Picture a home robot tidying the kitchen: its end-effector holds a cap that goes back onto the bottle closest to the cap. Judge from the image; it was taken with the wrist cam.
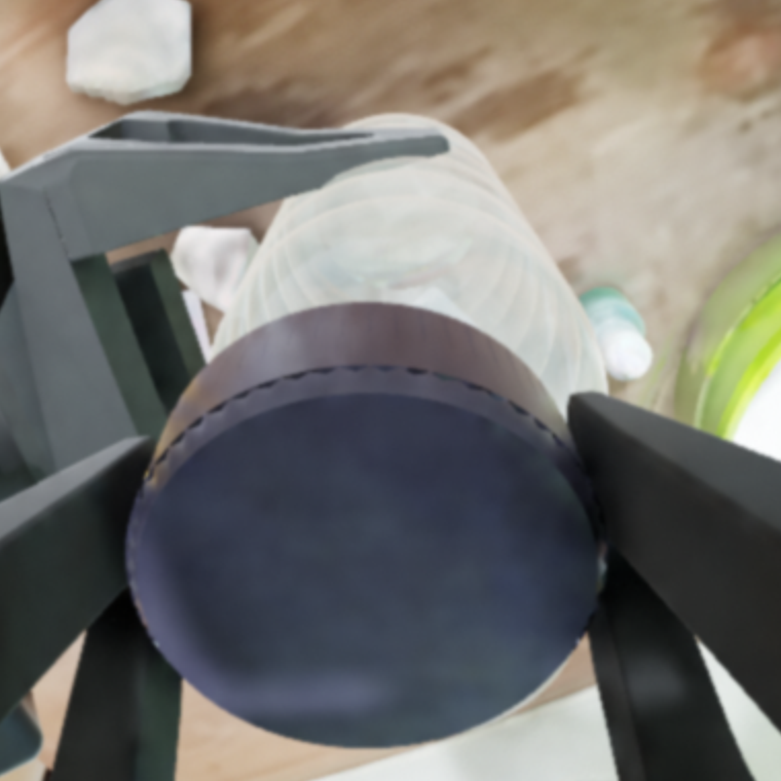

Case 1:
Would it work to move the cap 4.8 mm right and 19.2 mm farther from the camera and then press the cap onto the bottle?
Yes. It's already straight, so go ahead.
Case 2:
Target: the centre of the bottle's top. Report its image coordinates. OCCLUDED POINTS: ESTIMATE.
x=414, y=633
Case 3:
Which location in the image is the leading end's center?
x=366, y=502
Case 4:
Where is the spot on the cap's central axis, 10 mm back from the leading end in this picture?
x=367, y=571
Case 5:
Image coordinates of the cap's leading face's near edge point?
x=362, y=300
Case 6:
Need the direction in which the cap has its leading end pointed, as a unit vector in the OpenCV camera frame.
[-0.02, -0.49, 0.87]
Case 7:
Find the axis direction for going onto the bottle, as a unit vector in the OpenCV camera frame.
[0.01, -0.50, 0.87]
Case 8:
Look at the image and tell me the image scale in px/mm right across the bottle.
9.3
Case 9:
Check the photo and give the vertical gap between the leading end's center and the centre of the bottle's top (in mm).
3.0 mm
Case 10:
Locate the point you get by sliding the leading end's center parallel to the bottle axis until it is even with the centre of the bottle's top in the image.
x=367, y=484
